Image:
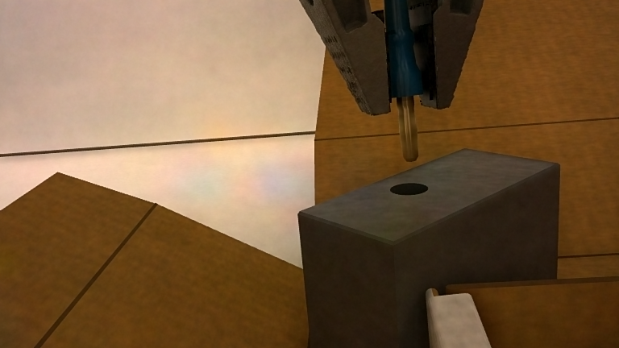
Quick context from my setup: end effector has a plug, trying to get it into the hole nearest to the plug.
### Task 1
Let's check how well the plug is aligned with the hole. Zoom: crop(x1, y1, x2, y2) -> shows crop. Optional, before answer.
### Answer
crop(280, 40, 490, 250)
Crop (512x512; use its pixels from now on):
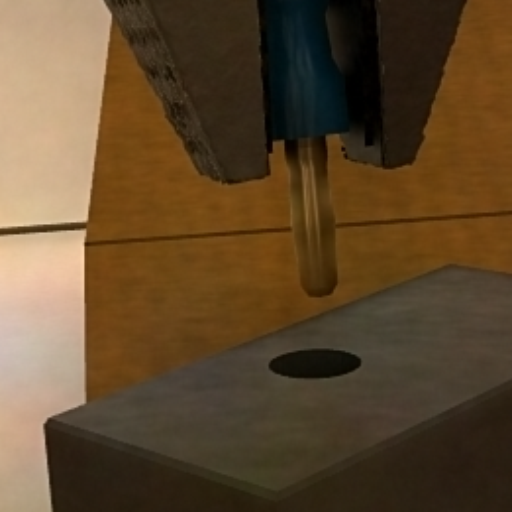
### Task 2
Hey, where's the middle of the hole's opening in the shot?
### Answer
[314, 363]
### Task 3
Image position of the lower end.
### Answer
[320, 297]
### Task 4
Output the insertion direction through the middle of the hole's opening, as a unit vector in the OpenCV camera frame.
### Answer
[0.09, 0.95, 0.29]
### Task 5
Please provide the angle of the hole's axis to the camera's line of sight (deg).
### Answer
71
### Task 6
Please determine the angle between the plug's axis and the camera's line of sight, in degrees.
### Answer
83
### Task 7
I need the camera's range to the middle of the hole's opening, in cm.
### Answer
15.2 cm
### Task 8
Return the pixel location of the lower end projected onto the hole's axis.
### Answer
[311, 292]
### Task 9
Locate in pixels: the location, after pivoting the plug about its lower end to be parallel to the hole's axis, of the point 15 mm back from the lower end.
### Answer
[314, 141]
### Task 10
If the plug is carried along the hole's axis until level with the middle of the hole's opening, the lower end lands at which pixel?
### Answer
[323, 368]
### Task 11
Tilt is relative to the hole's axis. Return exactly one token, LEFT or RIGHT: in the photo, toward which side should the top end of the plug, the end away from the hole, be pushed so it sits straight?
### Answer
RIGHT
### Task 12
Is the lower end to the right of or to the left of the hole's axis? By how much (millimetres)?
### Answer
0.8 mm right
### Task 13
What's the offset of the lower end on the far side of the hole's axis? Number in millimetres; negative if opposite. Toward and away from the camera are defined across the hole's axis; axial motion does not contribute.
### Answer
-1.6
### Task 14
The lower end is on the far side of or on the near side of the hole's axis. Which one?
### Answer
Near side
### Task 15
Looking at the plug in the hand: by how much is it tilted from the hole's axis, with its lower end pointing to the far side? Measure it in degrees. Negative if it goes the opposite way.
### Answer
-9
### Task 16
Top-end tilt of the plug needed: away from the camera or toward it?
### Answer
The top end needs tilting 9° toward the camera.
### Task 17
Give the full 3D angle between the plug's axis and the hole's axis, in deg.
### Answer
10
